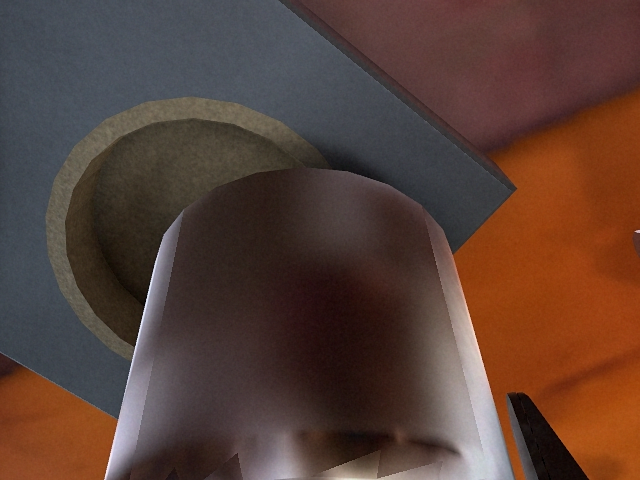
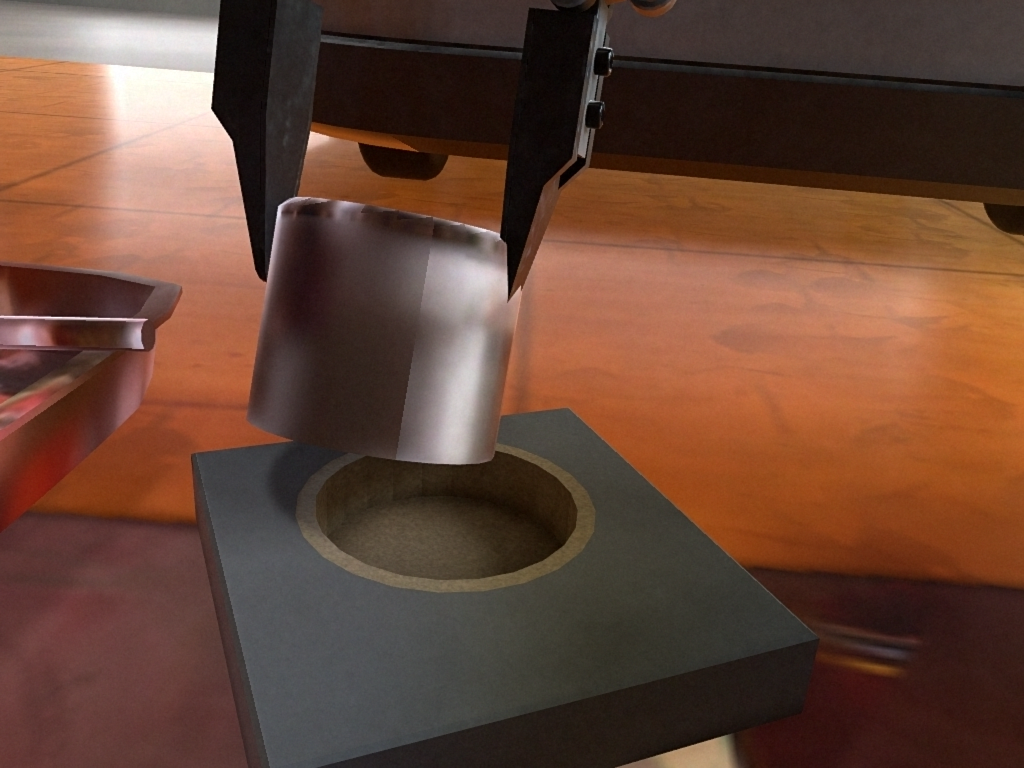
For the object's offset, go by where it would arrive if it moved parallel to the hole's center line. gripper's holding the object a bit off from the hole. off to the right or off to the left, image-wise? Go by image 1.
to the right
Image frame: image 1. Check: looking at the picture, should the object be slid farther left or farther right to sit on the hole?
Farther left
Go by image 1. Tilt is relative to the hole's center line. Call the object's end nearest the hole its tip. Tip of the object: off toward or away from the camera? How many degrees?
Toward, 18.0°
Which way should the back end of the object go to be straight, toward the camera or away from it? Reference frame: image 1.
Toward the camera, by 18.0°.
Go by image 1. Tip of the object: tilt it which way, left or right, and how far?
9.1° to the right
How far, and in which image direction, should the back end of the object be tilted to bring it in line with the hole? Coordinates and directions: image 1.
9.1° to the left
